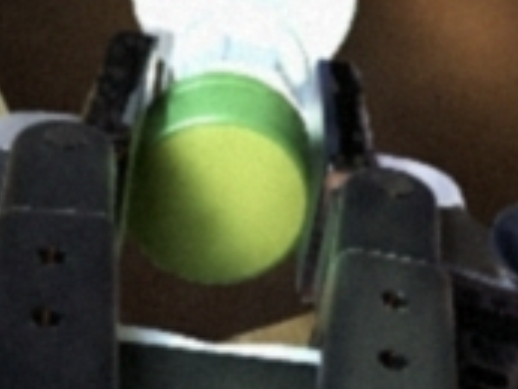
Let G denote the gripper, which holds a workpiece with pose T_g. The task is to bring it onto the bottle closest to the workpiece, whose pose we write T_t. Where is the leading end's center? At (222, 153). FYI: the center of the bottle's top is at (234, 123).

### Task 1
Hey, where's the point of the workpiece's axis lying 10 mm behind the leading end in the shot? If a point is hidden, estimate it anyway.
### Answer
(219, 184)
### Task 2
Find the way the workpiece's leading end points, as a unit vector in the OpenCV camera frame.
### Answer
[-0.05, -0.35, 0.93]
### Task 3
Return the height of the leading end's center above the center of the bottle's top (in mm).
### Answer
7.3
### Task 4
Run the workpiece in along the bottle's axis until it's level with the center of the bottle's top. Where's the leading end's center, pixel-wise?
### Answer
(224, 132)
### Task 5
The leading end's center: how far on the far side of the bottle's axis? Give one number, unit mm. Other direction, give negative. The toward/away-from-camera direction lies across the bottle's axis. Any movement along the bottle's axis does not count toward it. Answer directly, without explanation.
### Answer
1.7
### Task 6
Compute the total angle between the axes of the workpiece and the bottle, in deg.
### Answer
1
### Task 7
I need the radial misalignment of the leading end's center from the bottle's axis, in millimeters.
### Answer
2.3
